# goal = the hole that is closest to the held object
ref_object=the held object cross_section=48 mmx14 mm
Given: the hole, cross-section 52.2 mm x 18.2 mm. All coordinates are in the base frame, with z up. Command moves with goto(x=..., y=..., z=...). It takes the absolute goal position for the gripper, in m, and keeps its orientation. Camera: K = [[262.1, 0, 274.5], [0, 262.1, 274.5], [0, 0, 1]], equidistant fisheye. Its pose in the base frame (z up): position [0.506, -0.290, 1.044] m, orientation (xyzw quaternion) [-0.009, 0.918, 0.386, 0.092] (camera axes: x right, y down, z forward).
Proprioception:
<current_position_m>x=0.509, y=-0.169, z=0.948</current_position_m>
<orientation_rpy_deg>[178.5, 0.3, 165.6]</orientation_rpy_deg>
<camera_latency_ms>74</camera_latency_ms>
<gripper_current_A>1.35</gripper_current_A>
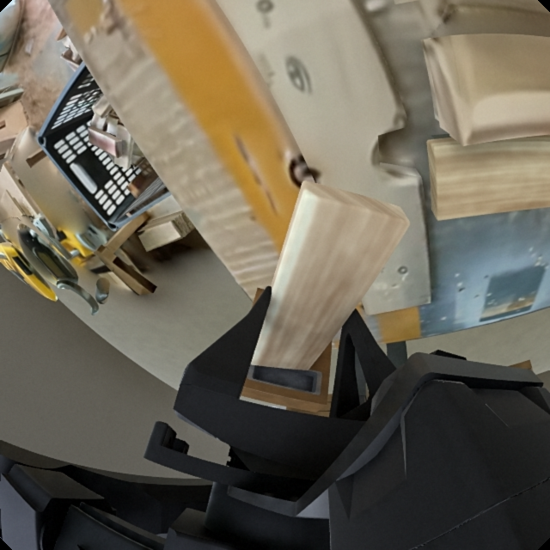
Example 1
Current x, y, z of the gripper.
x=0.509, y=-0.169, z=0.948

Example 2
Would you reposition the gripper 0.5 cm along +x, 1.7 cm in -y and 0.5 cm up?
goto(x=0.514, y=-0.186, z=0.953)
